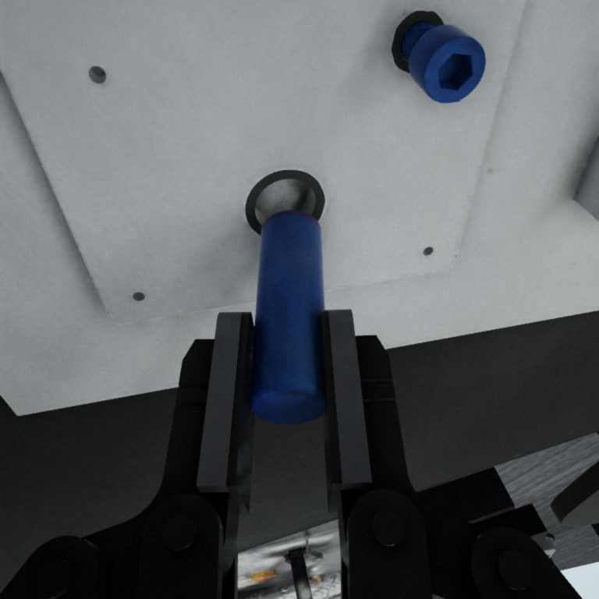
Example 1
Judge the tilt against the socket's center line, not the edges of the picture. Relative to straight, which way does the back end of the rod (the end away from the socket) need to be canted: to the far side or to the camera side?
Camera side
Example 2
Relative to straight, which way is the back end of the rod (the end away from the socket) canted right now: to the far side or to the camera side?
Far side
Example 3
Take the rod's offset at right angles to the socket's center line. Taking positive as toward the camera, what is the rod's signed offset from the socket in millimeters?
-4.1 mm
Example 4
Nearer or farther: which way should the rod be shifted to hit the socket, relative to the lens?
Nearer
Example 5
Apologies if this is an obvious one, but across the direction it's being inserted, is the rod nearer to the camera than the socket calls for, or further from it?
further
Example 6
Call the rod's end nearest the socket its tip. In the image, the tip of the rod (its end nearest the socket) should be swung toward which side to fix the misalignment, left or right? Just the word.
left
